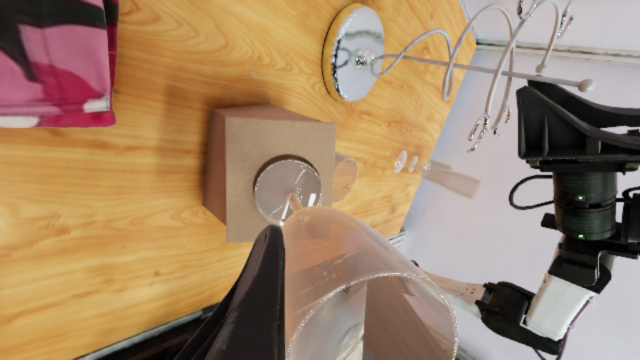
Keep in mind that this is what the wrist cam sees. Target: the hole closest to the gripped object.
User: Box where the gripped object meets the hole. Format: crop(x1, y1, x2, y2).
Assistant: crop(140, 80, 420, 360)
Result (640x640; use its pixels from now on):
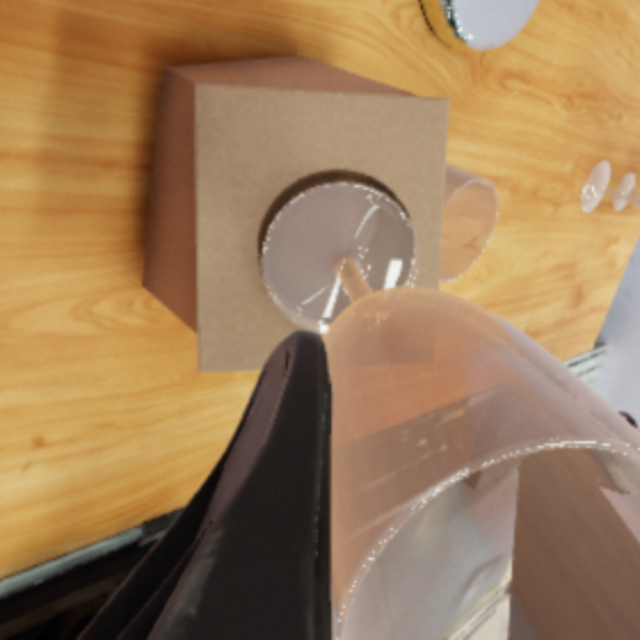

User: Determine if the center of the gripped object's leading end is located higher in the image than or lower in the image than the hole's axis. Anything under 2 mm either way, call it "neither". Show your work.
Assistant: Leading end at (342, 259), hole at (338, 248)
Gap along the axis ≈ 4.3 mm
Pushed straight in, it lands at (341, 257)
Its miss has a component of 9.3 px toward the bottom of the picture
Scale that way ≈ 2.15 px/mm
Offset = 9.3 / 2.15 = 4.3 mm
=> Lower

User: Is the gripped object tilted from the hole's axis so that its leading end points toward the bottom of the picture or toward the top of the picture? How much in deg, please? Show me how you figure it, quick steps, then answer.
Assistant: Leading end at (342, 259)
50 mm back along its center line: (358, 289)
If it were straight, that would be at (357, 291)
The difference has a component of 1.7 px toward the top of the picture
At about 2.6 px/mm, that's 1.7 / 2.6 = 0.7 mm
Its rear end leans asin(0.7 / 50) = 1° that way, so its leading end points toward the bottom of the picture
=> Down, 1°

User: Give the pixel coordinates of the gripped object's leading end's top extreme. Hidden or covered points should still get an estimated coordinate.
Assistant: (340, 181)

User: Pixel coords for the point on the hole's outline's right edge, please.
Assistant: (414, 244)
